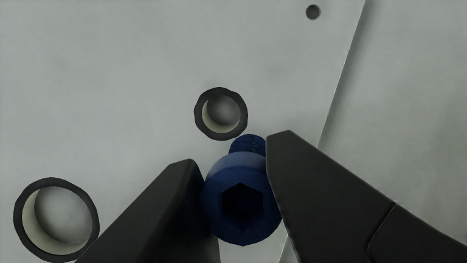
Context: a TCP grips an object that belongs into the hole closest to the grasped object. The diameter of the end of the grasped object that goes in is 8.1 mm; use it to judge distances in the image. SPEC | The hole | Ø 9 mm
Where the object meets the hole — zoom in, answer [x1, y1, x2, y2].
[170, 50, 340, 220]
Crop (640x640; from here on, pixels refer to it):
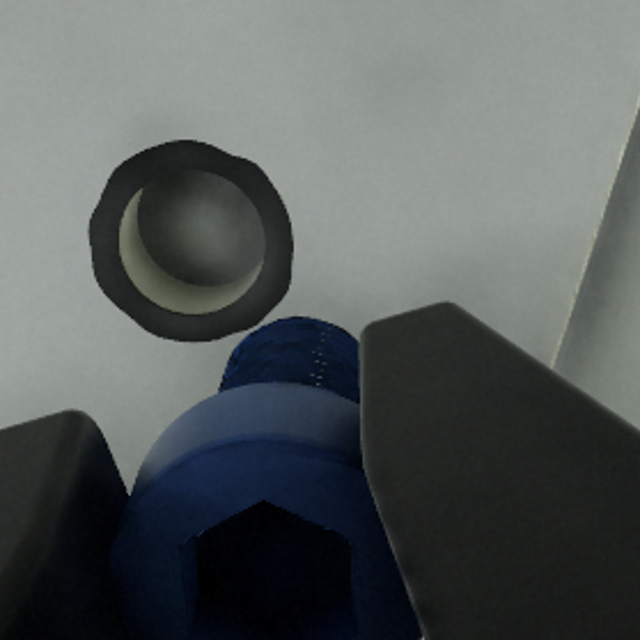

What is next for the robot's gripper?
Tilt the object's rear end 2 deg up in the image, pivoting on its leading end. Shift the object 7.8 mm left and 3.9 mm up in the image. Then guide it straight in.

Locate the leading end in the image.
(299, 389)

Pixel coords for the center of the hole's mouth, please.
(191, 243)

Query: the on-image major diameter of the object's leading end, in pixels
158

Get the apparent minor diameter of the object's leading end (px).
149

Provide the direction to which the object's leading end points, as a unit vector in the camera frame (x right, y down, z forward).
[0.07, -0.24, 0.97]

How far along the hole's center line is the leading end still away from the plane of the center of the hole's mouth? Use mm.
Unclear from nearly end-on: roughly 18 to 32 mm. A side view would help.

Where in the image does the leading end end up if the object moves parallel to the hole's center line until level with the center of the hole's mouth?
(318, 307)

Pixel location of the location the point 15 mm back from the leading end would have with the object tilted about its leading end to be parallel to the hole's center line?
(281, 470)

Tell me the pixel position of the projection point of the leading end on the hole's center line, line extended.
(149, 313)
